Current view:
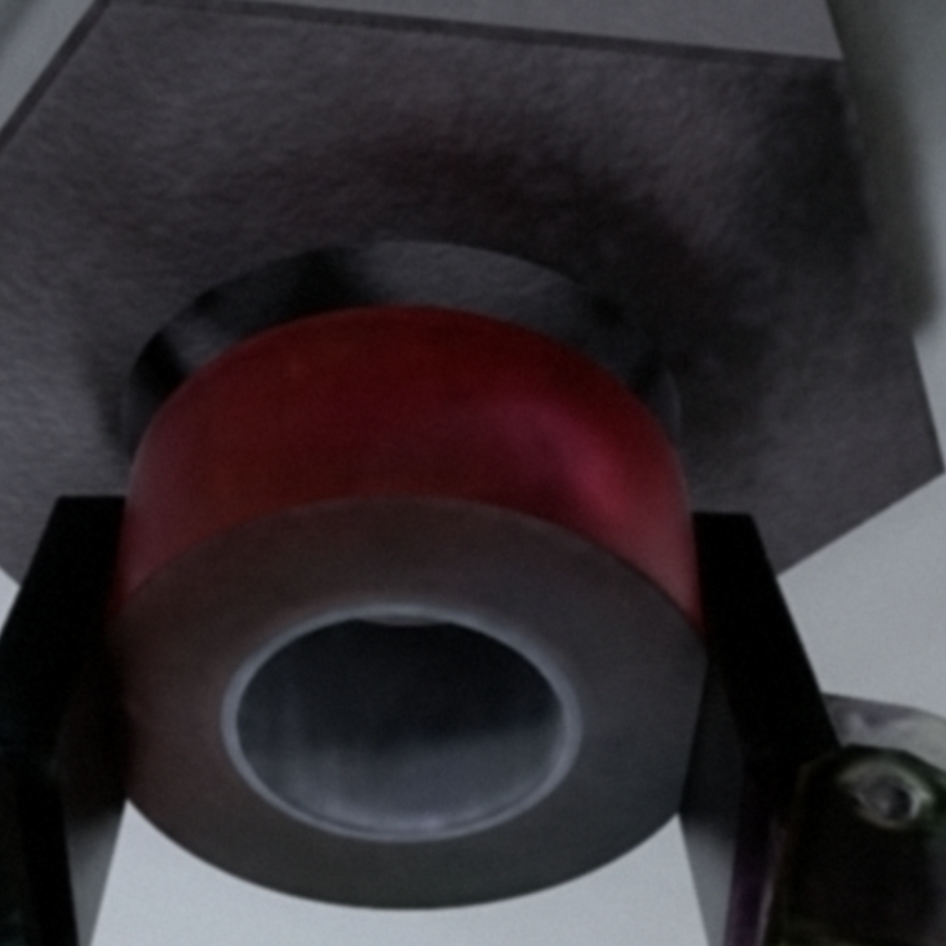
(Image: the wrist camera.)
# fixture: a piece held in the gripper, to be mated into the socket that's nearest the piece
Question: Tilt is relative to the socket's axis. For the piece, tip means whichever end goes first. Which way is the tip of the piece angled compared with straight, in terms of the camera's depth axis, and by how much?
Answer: Away from the camera, 10.8°
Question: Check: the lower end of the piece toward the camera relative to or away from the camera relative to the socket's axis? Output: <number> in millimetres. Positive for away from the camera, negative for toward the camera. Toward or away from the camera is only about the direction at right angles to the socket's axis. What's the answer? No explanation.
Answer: 0.1
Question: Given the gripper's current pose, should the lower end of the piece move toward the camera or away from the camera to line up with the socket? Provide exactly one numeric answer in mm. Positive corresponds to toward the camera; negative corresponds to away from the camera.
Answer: 0.1
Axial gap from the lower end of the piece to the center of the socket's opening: 10.3 mm
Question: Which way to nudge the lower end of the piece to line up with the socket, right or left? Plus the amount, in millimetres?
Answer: Left, 0.4 mm
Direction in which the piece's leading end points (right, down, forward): [0.01, -0.64, 0.77]
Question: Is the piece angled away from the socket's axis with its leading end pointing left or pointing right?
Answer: Right
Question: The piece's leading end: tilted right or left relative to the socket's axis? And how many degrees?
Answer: Right, 1.9°
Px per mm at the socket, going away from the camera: 6.5
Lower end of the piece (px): (409, 524)
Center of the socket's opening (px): (403, 439)
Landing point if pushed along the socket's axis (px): (407, 440)
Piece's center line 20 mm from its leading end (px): (405, 686)
